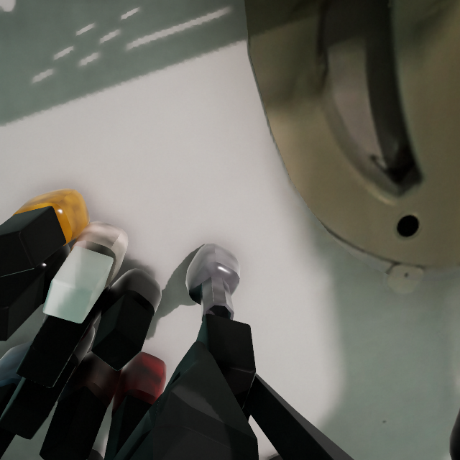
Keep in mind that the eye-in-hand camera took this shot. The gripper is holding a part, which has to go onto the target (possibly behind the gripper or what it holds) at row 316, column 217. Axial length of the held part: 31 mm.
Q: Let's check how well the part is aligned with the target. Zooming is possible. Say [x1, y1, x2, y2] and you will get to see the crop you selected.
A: [140, 250, 290, 400]
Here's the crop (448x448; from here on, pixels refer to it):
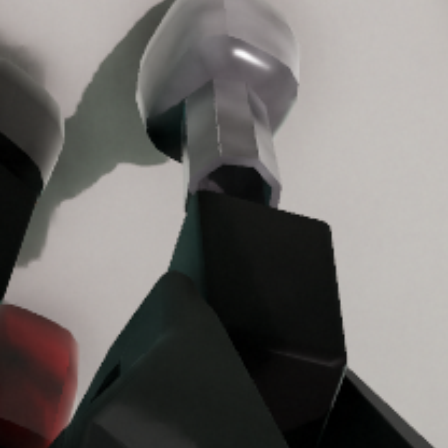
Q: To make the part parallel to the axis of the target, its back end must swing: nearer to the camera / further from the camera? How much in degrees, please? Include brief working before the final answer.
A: If it were straight, the part would be seen about 33° from end-on
It's seen about 28° from end-on
Its back end leans 33 - 28 = 5° nearer to the camera, so its leading end points further from the camera
Answer: further, 5°
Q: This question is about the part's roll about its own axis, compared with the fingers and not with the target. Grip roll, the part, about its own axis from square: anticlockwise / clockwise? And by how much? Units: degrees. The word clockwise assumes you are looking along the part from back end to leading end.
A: anticlockwise, 15°
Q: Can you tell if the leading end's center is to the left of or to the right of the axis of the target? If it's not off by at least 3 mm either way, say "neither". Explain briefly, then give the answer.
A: Leading end at (243, 269), target at (232, 198)
Gap along the axis ≈ 20.0 mm
Pushed straight on, it lands at (234, 195)
Its miss has a component of 1.4 px to the right
Scale that way ≈ 6.62 px/mm
Offset = 1.4 / 6.62 = 0.2 mm
Answer: neither
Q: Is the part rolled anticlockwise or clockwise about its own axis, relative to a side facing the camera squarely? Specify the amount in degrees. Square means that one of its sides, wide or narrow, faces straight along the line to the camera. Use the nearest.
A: clockwise, 23°
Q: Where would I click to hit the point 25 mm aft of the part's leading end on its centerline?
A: (254, 376)
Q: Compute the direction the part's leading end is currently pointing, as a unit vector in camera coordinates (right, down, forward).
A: [-0.07, -0.22, 0.97]
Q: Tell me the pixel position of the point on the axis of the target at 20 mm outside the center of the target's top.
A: (241, 272)
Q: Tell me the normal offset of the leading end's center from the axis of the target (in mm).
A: 0.5 mm
